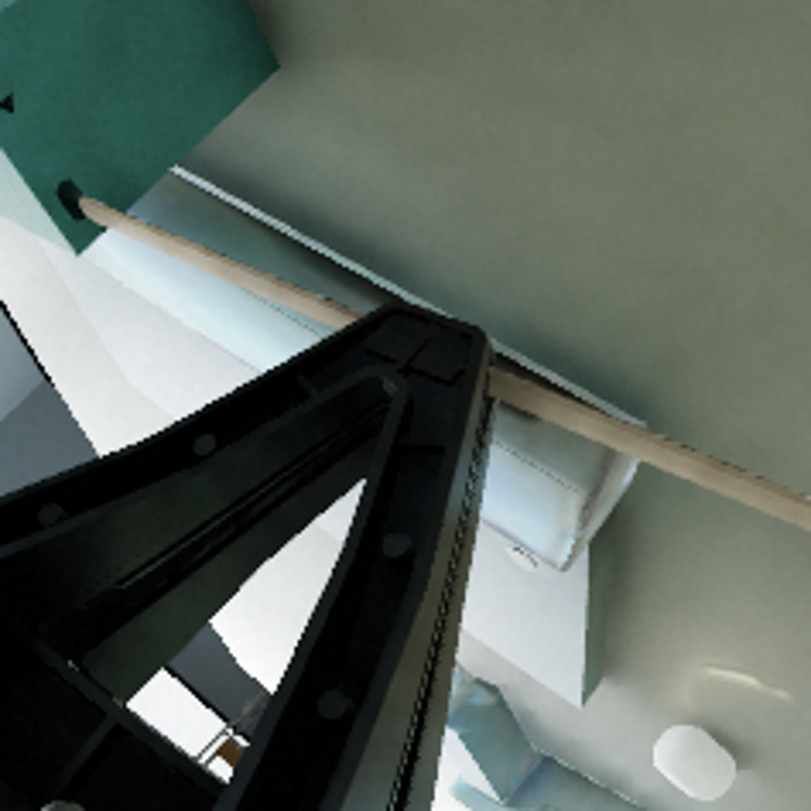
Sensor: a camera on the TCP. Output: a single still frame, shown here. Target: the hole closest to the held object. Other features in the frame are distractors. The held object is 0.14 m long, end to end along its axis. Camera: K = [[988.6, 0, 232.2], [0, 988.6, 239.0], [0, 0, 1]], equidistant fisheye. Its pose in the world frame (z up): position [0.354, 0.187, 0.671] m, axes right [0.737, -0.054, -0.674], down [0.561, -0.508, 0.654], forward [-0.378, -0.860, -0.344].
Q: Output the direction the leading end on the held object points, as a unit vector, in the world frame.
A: [-0.92, -0.38, 0.07]
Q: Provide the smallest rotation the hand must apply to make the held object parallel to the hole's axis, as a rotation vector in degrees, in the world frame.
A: [2, -3, 6]
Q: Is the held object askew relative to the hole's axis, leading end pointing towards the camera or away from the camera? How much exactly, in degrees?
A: towards, 7.2 deg
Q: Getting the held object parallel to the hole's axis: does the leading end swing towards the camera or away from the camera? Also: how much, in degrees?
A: away, 7.2 deg
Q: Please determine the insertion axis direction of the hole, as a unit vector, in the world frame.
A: [-0.88, -0.47, 0.00]
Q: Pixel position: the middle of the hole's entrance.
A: [73, 200]
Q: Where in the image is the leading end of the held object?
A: [82, 205]
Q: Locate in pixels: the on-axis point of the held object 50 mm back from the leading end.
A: [313, 304]
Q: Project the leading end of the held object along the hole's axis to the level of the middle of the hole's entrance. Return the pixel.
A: [73, 201]
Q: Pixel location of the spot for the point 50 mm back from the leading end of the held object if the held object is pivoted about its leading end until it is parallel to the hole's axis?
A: [283, 295]
